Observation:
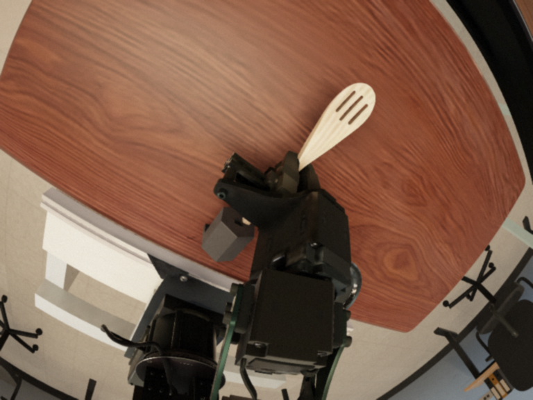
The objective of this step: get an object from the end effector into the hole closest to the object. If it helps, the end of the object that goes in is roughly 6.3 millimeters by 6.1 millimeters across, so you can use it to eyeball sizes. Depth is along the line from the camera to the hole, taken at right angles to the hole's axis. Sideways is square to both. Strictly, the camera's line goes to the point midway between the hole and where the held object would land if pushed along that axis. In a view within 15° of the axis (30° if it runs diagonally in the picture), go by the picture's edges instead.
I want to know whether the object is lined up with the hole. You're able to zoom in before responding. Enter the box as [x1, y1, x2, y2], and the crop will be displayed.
[180, 190, 280, 290]
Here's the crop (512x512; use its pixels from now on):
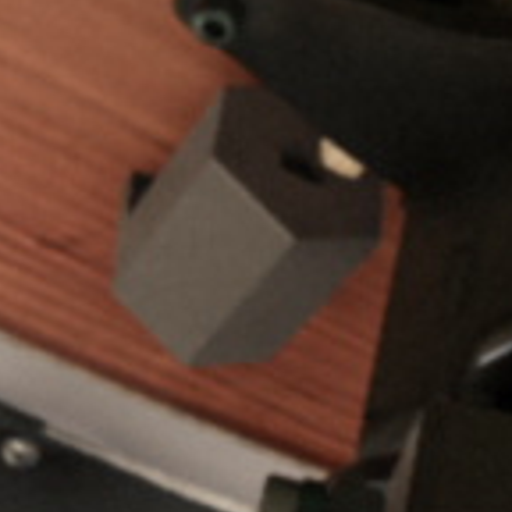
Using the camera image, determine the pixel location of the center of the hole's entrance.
(303, 161)
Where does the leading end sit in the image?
(336, 161)
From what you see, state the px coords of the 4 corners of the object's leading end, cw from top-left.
(319, 141), (350, 157), (352, 181), (321, 165)
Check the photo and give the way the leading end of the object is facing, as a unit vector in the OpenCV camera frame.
[-0.63, 0.67, 0.40]
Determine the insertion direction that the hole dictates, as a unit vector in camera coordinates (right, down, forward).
[-0.57, 0.66, 0.50]
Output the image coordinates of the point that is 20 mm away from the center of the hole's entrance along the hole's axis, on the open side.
(369, 81)
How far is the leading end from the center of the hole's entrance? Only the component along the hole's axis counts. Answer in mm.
1 mm
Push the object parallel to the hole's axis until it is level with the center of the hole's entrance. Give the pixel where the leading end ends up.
(332, 165)
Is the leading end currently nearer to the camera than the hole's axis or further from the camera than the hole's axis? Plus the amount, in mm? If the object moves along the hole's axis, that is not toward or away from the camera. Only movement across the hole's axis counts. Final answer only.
Further, 4 mm
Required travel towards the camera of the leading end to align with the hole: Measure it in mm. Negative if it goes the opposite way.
4
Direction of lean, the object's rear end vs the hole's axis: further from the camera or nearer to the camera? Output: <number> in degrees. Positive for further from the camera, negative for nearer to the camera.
6
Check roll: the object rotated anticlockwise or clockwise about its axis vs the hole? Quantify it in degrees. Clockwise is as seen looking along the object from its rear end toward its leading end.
Unclear from this view: somewhere between 1° clockwise and 35° anticlockwise. I'd look again from closer, or from another side.
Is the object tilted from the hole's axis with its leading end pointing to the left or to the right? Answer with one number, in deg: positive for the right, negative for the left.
-2
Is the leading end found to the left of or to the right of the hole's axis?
Right
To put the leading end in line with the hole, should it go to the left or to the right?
Left
